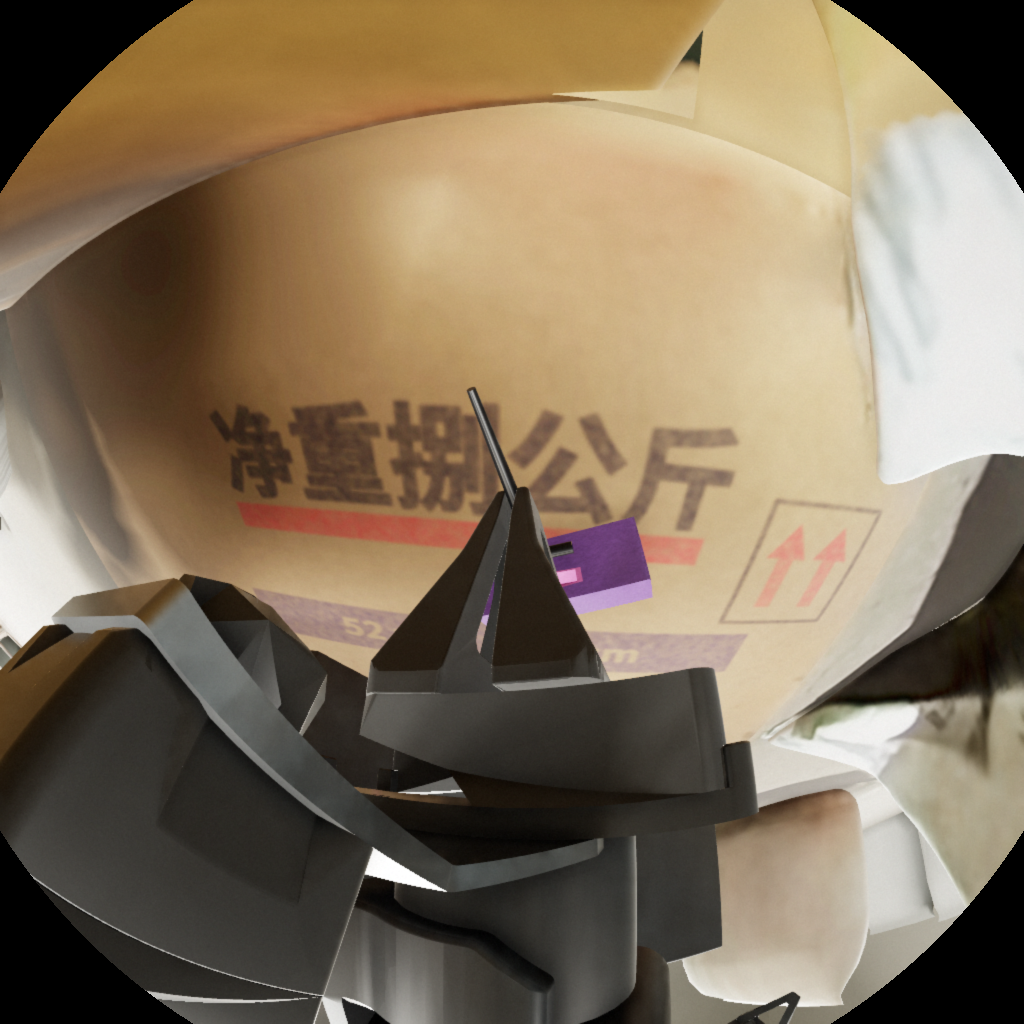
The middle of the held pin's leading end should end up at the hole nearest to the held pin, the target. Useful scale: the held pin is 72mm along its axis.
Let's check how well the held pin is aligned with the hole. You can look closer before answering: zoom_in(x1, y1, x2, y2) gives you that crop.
zoom_in(360, 310, 700, 650)
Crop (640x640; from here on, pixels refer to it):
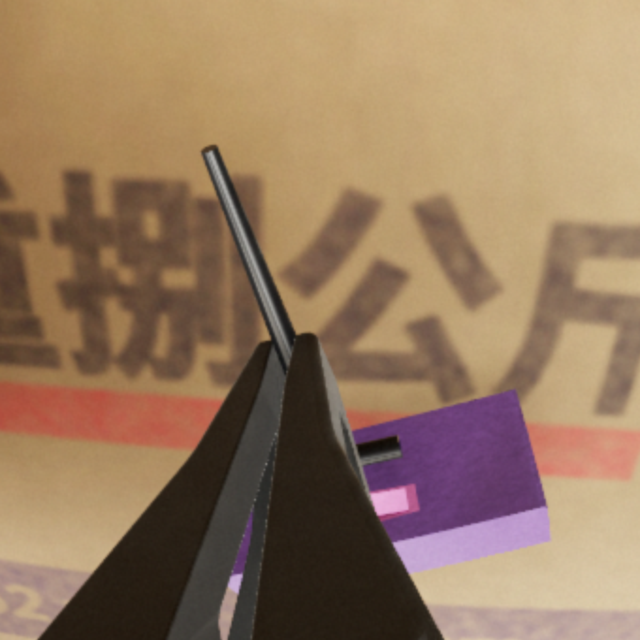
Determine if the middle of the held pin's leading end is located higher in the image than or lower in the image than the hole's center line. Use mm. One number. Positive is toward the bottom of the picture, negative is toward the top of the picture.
1.3
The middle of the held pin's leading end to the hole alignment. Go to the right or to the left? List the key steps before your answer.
Leading end at (335, 468), hole at (345, 513)
Gap along the axis ≈ 24.6 mm
Pushed straight in, it lands at (365, 515)
Its miss has a component of 19.6 px to the right
Scale that way ≈ 4.21 px/mm
Offset = 19.6 / 4.21 = 4.7 mm
Final answer: left
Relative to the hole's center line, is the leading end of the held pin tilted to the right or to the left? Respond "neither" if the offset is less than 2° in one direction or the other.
neither
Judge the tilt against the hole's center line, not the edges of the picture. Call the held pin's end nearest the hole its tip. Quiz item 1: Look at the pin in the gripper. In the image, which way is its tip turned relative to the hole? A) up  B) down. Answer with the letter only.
B
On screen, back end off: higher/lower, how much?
Higher, 16°
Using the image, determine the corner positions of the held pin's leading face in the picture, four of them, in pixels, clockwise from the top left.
(271, 474), (401, 446), (403, 461), (270, 490)
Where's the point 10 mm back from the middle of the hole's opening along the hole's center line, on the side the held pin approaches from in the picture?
(333, 495)
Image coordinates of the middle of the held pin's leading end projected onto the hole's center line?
(313, 466)
